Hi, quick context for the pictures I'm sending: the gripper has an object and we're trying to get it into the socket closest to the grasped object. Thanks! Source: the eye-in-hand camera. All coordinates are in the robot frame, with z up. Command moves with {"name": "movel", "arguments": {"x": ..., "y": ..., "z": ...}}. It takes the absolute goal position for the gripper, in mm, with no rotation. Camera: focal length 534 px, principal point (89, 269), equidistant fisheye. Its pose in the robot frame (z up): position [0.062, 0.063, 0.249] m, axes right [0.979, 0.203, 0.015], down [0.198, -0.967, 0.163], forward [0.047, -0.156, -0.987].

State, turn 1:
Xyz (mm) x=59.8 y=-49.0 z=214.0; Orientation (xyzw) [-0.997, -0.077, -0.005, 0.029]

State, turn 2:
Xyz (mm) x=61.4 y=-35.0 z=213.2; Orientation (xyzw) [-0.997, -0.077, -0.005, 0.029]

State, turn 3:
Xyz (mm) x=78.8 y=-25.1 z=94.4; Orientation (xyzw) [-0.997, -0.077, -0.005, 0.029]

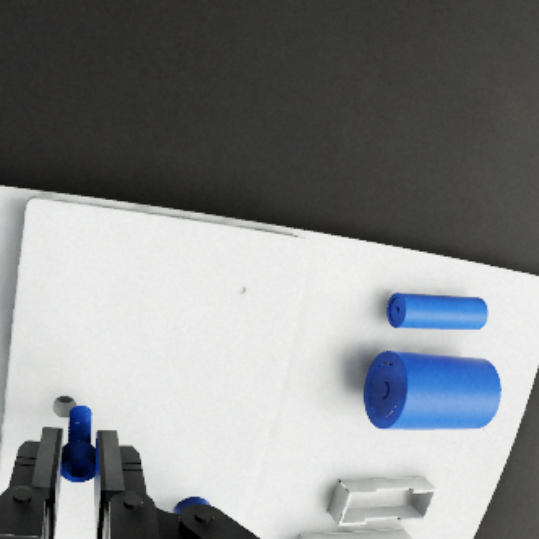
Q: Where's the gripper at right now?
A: x=78.8 y=-25.1 z=94.4
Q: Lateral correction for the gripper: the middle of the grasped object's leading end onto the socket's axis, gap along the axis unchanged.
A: {"name": "movel", "arguments": {"x": 72.8, "y": -26.0, "z": 94.4}}
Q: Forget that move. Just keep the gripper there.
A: {"name": "movel", "arguments": {"x": 78.8, "y": -25.1, "z": 94.4}}
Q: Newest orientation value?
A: [-0.997, -0.077, -0.005, 0.029]
